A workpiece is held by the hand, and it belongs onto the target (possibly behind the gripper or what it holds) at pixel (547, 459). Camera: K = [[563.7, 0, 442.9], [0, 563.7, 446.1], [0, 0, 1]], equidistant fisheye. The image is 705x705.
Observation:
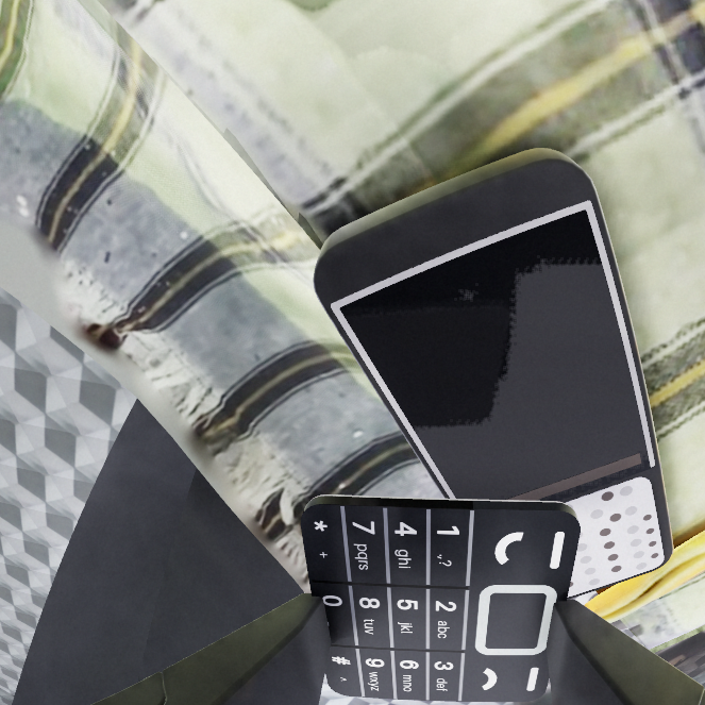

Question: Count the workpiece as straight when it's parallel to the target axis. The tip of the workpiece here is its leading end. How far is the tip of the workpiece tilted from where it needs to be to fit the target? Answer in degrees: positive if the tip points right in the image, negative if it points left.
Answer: +2.6°
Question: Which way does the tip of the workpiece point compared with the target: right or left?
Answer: Right
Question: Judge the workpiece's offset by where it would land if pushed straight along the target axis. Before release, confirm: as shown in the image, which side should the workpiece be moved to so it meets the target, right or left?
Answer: Right
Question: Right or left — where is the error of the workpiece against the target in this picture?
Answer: Left
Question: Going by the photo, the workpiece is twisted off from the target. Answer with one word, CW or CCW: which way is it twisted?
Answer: CW
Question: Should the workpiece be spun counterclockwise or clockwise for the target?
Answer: Counterclockwise
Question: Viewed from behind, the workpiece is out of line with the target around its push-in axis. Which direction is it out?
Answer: Clockwise
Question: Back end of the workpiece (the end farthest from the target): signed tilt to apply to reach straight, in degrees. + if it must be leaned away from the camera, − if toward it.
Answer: 14.9°
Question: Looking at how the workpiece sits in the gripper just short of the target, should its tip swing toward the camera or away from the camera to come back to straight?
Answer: Its tip should swing 14.9° toward the camera.
